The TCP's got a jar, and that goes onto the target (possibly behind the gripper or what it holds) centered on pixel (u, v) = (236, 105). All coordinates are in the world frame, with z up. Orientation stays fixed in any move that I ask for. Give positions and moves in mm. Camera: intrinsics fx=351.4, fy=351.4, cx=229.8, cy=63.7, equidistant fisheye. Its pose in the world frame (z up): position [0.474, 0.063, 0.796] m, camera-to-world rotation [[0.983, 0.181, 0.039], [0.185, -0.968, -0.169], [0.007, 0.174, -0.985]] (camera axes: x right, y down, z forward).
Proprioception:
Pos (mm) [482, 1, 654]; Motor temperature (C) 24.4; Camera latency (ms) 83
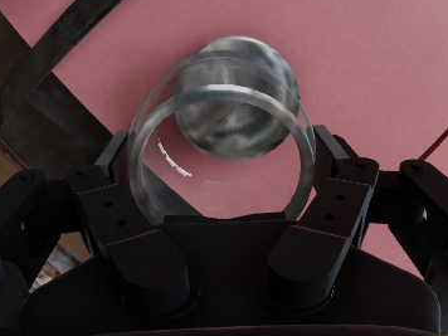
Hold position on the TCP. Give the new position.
[482, 1, 654]

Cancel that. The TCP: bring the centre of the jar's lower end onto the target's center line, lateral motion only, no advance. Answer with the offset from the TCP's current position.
[7, 8, 0]
